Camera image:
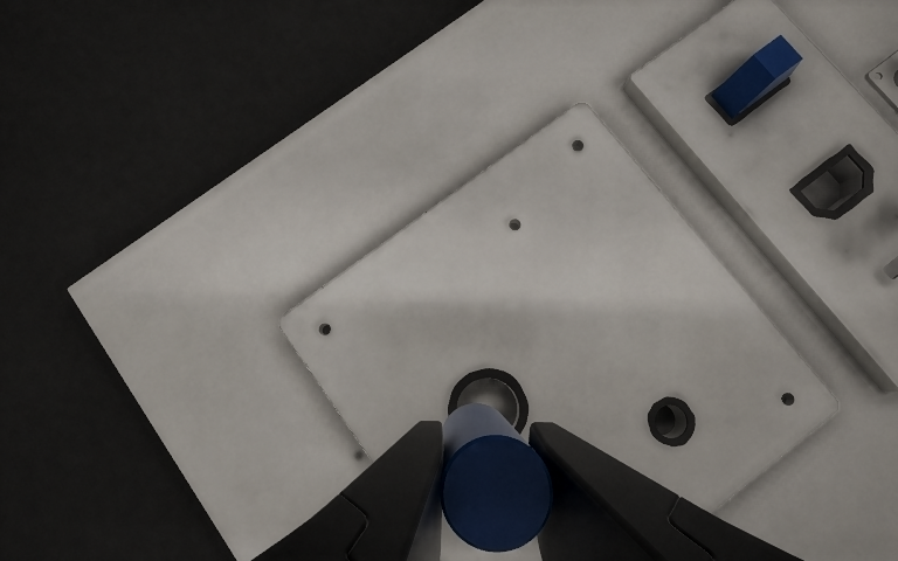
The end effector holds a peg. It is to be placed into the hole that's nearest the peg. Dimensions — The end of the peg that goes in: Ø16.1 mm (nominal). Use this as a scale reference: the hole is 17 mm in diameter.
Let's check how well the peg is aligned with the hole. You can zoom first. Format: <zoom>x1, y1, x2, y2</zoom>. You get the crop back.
<zoom>390, 380, 560, 550</zoom>
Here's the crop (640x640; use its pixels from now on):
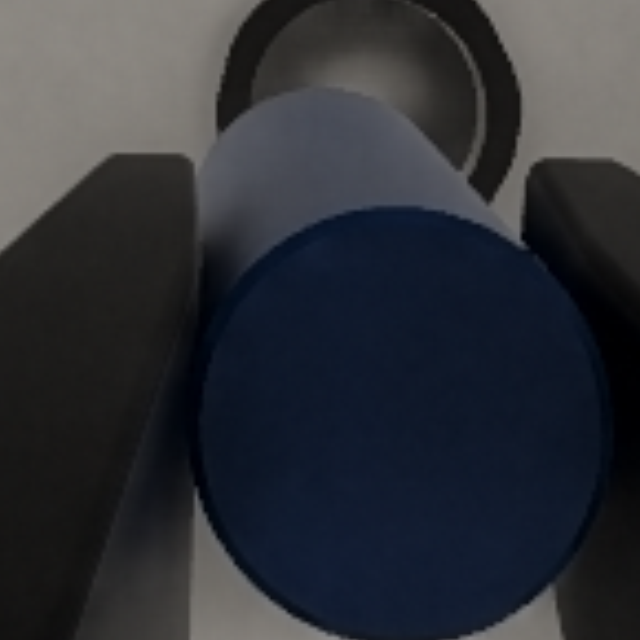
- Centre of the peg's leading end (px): (322, 223)
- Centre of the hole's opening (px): (367, 112)
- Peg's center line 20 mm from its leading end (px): (347, 285)
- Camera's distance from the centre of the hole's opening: 16.6 cm
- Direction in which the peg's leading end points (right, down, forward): [-0.02, 0.11, 0.99]
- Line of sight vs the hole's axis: 3 degrees
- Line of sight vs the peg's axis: 9 degrees
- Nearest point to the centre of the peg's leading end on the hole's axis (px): (386, 132)
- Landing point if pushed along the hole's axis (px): (315, 187)

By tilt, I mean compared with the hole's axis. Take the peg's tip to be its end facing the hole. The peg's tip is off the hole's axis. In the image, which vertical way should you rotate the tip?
Down

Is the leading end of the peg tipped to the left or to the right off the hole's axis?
Left

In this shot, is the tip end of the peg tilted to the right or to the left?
It's tilted to the left.

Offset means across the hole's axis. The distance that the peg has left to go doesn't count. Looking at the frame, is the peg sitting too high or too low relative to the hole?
Too low

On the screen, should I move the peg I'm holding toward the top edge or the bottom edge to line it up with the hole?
top
